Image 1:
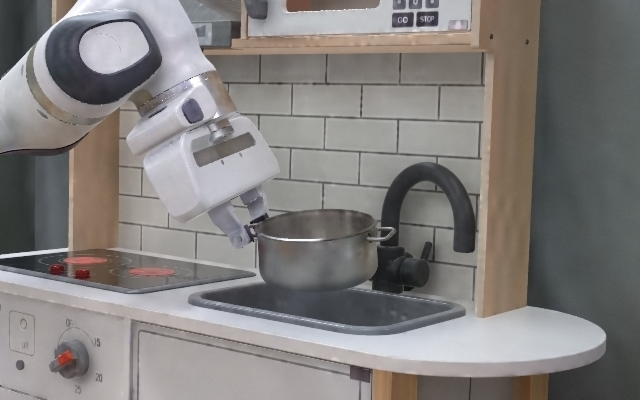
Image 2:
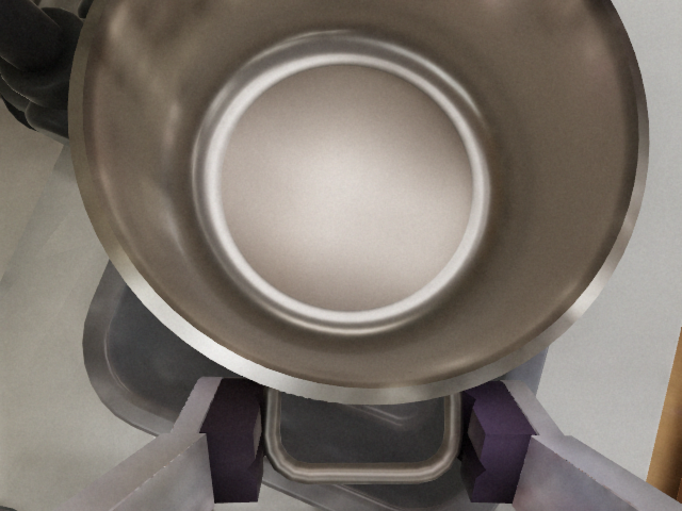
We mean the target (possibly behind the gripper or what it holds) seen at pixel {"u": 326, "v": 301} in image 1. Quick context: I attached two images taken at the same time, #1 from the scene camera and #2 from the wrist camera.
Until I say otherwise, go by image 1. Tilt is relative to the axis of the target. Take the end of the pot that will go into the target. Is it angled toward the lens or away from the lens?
Away from the lens

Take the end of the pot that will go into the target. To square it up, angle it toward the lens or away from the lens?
Toward the lens

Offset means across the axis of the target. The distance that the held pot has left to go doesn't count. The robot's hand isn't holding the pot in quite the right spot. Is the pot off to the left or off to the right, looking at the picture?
It's off to the left.

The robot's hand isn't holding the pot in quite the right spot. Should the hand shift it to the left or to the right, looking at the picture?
It should shift it to the right.

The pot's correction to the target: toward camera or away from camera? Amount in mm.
Toward camera, 1.3 mm.

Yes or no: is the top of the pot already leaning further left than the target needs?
yes
